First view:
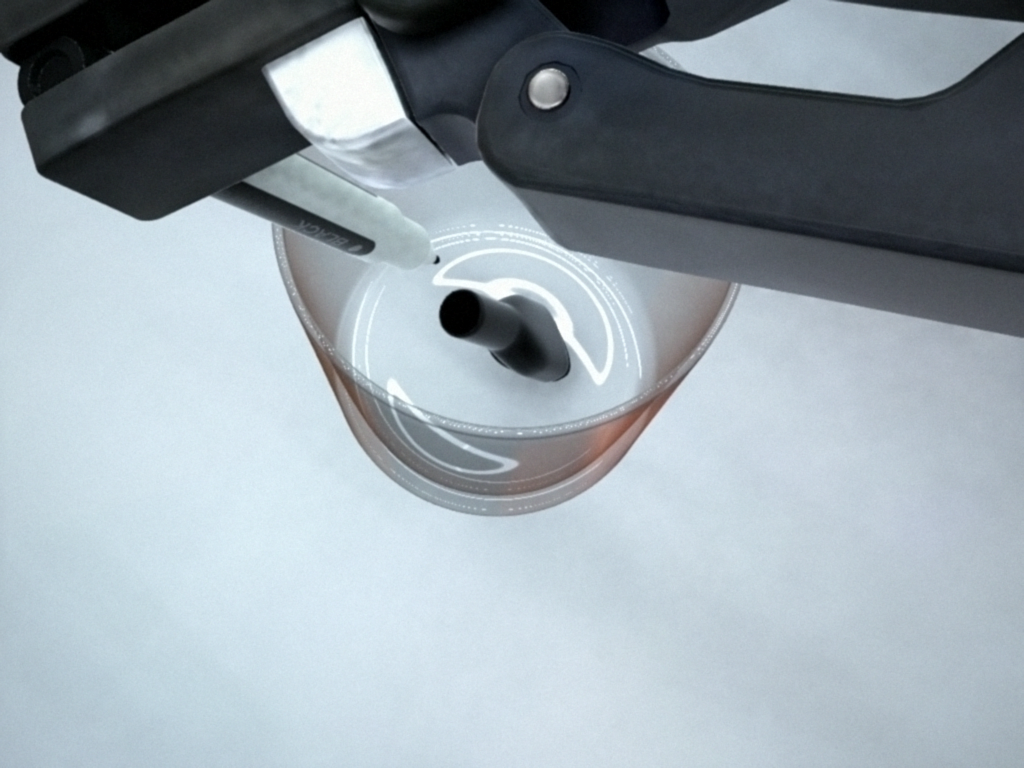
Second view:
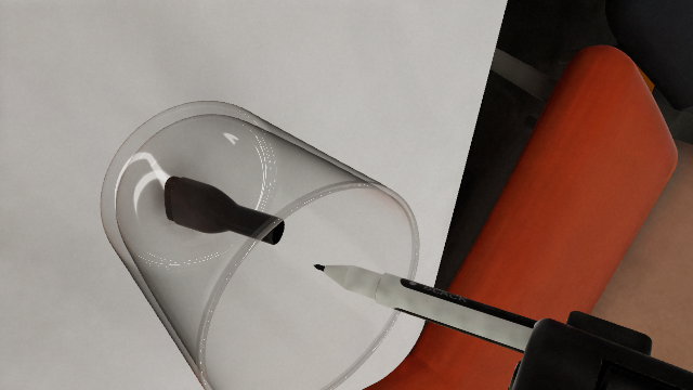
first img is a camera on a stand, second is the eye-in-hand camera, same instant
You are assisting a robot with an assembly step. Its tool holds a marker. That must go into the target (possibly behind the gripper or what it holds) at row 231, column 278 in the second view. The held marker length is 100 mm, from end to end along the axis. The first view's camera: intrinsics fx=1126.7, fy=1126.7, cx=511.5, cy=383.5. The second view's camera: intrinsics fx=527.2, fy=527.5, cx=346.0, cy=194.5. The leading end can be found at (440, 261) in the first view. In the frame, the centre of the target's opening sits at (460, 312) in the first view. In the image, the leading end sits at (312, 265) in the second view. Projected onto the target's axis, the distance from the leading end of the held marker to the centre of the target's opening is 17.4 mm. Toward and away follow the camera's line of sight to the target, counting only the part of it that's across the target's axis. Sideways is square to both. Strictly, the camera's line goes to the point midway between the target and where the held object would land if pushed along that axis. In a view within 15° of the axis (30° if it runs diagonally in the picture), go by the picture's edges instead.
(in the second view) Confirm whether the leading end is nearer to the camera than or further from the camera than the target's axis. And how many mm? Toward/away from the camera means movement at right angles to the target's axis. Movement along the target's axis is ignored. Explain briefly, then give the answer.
The second view: leading end at (312, 265), target at (278, 231)
The first view: leading end at (440, 261), target at (460, 312)
Let g be the gap along the axis, d the offset away from the second view's camera, and s the offset downward in the second view
s ≈ 7.5 mm
In the second view it looks 14.9 mm out along the axis: 0.92 g + 0.39 d - 0.01 s = 14.9
In the first view it looks 6.7 mm out along the axis: 0.47 g + 0.87 d + 0.11 s = 6.7
Solving: g = 17.4 mm, d = -2.6 mm
Answer: Nearer, 2.6 mm
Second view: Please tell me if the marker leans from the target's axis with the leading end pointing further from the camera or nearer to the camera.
Further
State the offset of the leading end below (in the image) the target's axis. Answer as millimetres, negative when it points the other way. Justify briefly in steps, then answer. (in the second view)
Leading end at (312, 265), target at (278, 231)
Gap along the axis ≈ 17.4 mm
Pushed straight in, it lands at (268, 250)
Its miss has a component of 20.9 px toward the bottom of the picture
Scale that way ≈ 2.79 px/mm
Offset = 20.9 / 2.79 = 7.5 mm
Answer: 7.5
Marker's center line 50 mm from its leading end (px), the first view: (301, 195)
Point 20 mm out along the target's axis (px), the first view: (412, 295)
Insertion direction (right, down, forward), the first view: [0.41, 0.10, 0.91]
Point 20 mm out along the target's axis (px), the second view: (328, 247)
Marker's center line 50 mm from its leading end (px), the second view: (452, 311)
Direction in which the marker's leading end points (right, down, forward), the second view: [-0.90, -0.24, 0.35]
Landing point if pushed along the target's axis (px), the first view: (480, 279)
